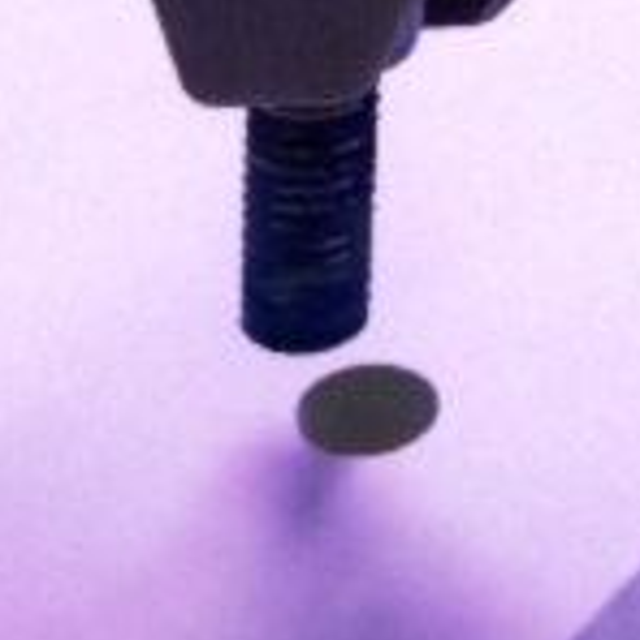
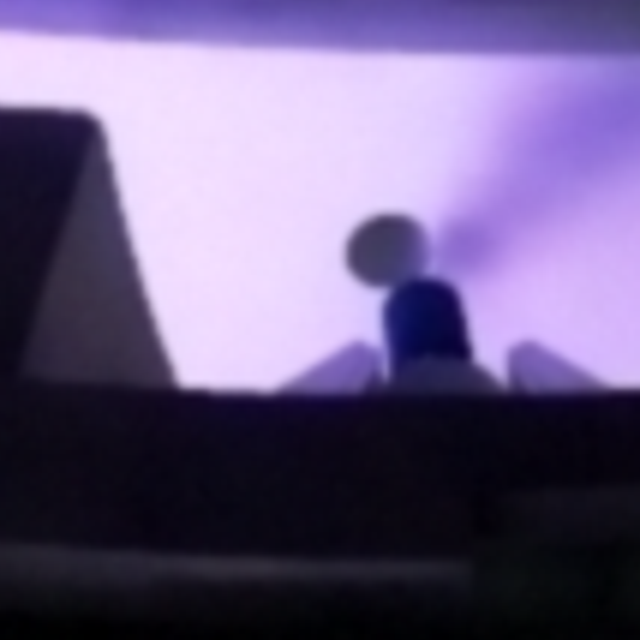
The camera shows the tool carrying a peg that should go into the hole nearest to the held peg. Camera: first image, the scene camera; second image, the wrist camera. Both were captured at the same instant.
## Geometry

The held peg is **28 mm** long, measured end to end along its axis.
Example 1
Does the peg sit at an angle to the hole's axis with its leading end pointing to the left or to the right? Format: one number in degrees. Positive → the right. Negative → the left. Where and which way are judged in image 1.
-5
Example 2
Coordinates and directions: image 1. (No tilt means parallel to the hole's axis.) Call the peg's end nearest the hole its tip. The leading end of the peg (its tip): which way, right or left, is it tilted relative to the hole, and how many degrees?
Left, 5°
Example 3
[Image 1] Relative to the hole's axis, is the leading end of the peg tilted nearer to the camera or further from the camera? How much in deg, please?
nearer, 2 deg
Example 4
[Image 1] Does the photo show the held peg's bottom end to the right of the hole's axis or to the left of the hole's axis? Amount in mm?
left, 4 mm
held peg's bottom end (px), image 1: (304, 321)
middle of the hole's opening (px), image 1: (367, 408)
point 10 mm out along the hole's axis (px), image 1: (359, 277)
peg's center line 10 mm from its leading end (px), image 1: (309, 182)
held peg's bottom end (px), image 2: (422, 308)
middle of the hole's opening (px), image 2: (390, 252)
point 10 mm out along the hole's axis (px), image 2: (405, 301)
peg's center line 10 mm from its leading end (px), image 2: (430, 358)
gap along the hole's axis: 7 mm
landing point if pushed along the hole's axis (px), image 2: (410, 273)
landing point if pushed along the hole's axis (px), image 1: (311, 413)
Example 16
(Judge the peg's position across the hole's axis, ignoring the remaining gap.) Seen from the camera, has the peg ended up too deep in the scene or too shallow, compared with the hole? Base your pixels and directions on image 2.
Too deep
